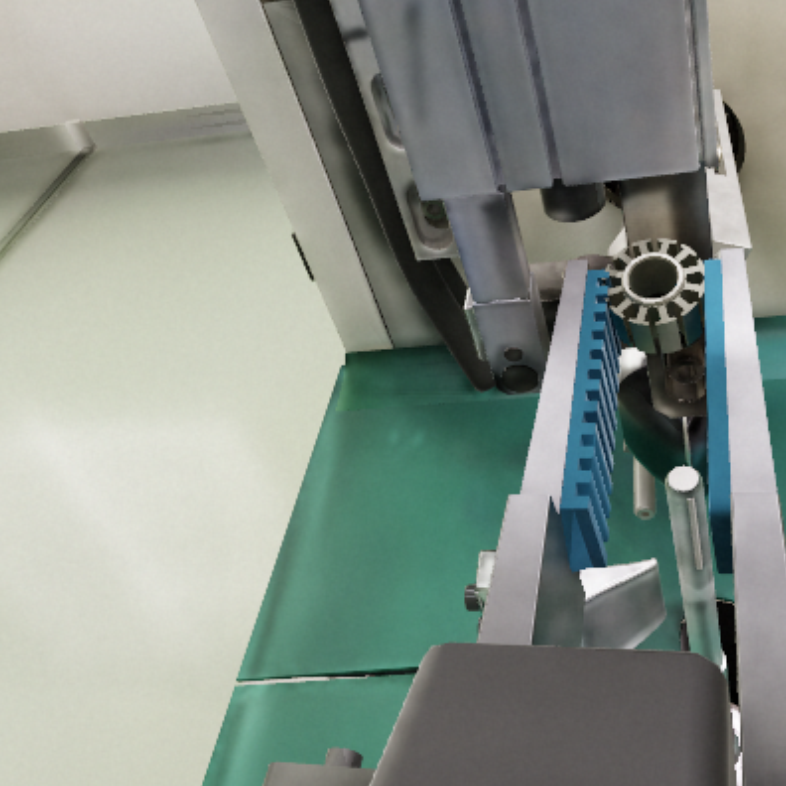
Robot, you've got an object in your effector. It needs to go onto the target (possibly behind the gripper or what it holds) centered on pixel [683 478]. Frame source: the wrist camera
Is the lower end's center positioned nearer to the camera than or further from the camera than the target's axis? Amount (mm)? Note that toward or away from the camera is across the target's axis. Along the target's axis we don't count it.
5.9 mm further

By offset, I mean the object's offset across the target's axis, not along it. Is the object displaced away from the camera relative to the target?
Yes

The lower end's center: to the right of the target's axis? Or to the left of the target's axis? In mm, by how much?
0.2 mm left

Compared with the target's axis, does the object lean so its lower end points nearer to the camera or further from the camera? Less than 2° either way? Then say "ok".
further
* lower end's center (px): (660, 313)
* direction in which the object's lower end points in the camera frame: [0.23, 0.59, 0.77]
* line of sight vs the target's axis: 38°
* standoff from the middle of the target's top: 38.7 mm
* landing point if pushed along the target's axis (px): (679, 454)
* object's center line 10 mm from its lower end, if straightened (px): (654, 270)
